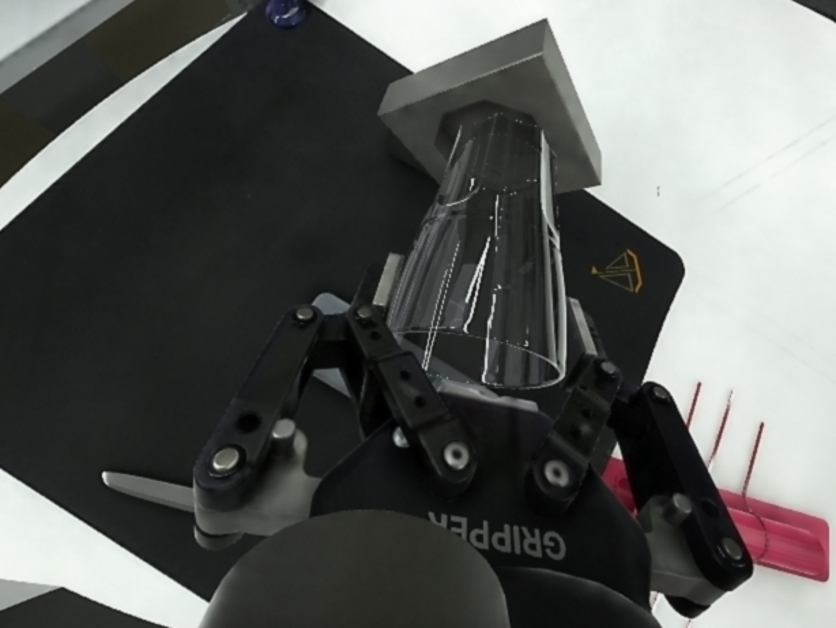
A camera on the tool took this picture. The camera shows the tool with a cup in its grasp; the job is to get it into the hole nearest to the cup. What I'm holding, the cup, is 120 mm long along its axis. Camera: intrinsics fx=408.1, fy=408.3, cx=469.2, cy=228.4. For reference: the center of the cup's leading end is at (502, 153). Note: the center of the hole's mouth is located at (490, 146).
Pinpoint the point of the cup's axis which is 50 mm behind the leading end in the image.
(490, 225)

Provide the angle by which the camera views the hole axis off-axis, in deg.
46.6°

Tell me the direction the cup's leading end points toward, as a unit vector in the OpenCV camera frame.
[0.17, -0.83, 0.53]

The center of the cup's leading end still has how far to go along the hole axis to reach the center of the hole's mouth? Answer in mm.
1 mm

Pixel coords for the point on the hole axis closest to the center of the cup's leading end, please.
(490, 147)

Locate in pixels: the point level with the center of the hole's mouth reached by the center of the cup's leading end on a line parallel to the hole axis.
(503, 152)

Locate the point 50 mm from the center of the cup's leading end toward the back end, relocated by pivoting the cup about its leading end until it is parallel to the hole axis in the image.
(491, 225)

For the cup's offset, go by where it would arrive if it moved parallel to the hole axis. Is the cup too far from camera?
Yes

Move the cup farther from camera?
No

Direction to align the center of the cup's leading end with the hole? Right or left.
left

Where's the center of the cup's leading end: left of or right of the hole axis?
right

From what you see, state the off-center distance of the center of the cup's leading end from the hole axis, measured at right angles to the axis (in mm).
8 mm
